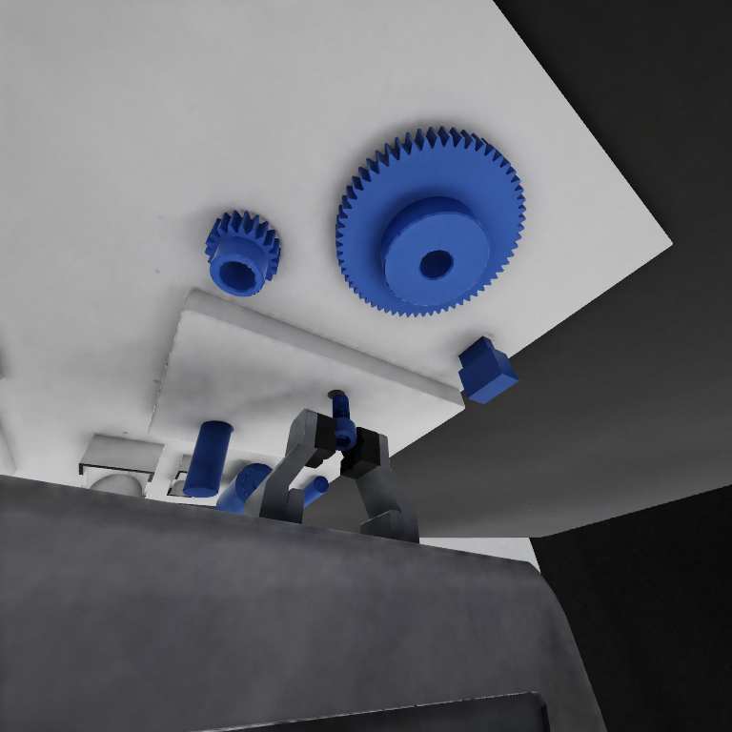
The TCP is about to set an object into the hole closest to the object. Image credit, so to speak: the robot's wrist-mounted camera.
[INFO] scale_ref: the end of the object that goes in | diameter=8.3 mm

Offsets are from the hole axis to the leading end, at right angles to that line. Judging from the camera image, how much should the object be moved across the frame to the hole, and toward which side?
2 mm toward the left
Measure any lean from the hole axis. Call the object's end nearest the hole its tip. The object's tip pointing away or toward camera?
away
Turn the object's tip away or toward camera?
toward
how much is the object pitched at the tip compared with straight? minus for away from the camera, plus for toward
-18°
